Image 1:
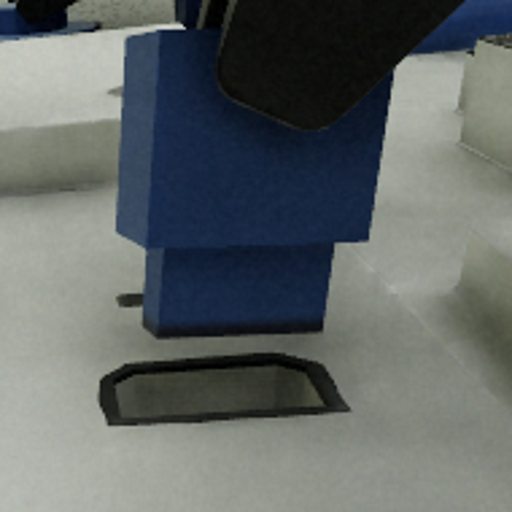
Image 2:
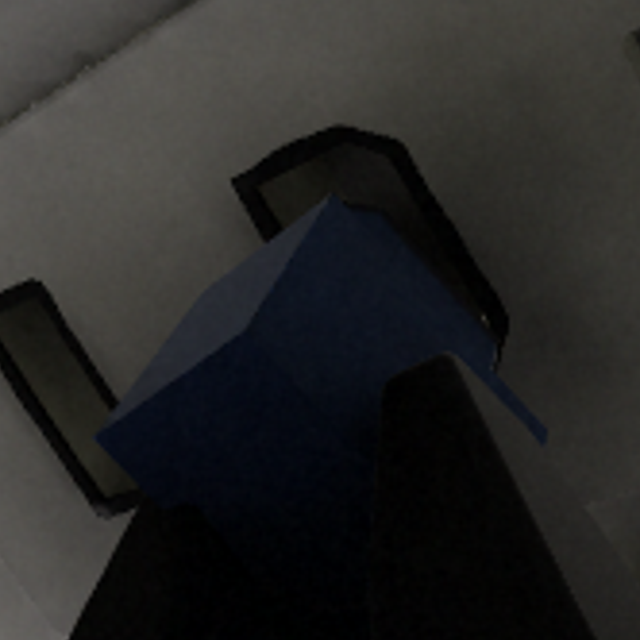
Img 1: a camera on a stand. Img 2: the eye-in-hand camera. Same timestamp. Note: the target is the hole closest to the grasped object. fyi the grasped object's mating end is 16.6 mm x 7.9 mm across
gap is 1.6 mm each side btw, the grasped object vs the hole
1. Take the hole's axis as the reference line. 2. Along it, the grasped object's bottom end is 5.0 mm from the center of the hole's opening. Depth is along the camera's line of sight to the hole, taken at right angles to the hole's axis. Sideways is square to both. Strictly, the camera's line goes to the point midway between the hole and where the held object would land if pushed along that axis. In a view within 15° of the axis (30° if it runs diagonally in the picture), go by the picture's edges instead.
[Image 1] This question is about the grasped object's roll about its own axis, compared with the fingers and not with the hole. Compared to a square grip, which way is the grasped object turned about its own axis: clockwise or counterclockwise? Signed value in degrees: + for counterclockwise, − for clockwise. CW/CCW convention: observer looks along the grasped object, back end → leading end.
9

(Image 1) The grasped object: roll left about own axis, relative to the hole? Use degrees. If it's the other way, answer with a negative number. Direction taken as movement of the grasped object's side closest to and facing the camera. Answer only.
-9

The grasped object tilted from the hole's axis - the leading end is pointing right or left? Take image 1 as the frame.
left

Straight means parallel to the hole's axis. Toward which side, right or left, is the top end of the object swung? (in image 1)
right

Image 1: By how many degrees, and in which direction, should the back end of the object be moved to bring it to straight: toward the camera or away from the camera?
9°, toward the camera

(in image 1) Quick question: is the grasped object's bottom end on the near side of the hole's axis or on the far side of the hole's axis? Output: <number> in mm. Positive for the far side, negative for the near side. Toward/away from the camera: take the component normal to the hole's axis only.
4

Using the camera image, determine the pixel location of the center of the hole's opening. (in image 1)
x=214, y=386

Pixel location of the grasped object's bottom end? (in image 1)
x=226, y=326

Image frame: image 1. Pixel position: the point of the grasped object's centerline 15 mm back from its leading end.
x=242, y=169

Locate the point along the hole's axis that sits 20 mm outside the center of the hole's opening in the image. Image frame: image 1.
x=224, y=183

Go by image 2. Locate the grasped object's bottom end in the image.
x=399, y=302

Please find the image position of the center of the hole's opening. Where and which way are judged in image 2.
x=377, y=270

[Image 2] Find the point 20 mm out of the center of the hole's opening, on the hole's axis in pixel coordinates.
x=261, y=405

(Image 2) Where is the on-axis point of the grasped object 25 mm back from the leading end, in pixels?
x=312, y=512

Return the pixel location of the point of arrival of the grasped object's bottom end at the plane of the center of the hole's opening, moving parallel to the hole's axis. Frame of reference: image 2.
x=422, y=272

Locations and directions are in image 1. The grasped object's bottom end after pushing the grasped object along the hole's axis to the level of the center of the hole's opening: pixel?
x=224, y=372
